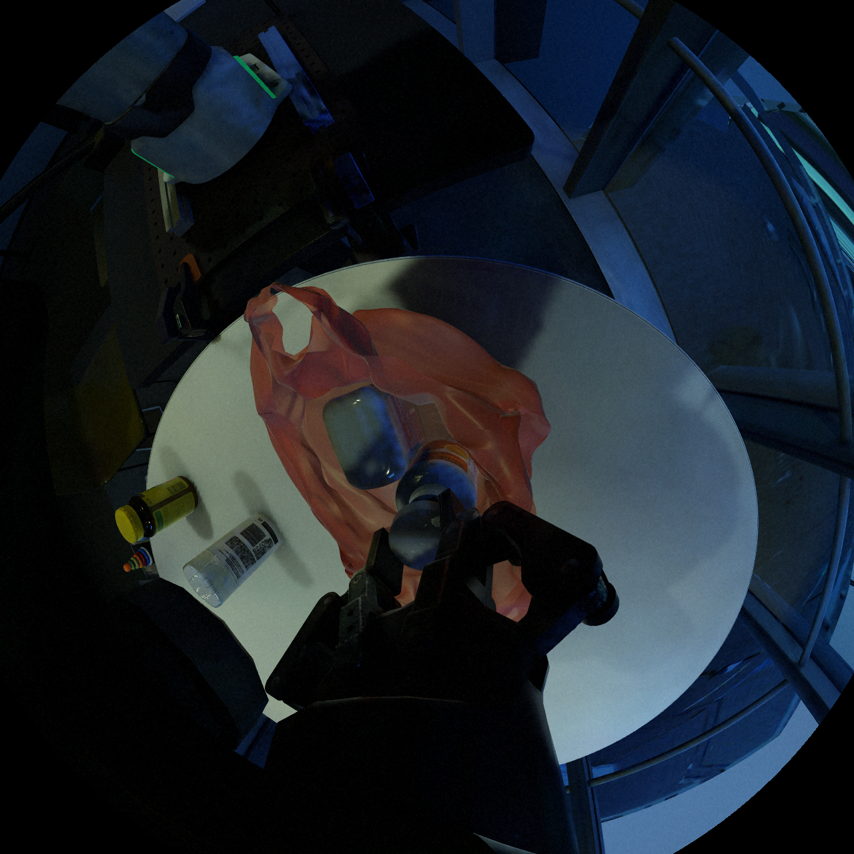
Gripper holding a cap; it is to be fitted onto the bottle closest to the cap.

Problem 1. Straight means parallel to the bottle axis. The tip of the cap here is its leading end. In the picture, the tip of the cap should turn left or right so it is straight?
right
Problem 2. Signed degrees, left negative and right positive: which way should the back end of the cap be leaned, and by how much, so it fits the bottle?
-5.4°
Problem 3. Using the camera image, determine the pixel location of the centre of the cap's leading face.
(426, 531)
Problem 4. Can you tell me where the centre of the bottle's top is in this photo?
(430, 517)
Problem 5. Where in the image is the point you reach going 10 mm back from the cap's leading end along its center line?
(425, 541)
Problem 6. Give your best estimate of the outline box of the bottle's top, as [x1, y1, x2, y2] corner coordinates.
[405, 494, 456, 539]
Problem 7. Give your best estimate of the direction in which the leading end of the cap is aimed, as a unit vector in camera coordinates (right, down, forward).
[0.05, -0.21, 0.98]
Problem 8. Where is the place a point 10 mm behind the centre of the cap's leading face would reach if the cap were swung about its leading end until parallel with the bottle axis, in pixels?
(423, 540)
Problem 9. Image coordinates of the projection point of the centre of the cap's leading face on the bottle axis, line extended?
(426, 532)
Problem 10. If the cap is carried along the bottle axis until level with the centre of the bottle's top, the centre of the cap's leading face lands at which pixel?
(430, 517)
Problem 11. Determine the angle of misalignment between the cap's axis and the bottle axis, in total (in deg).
5.5
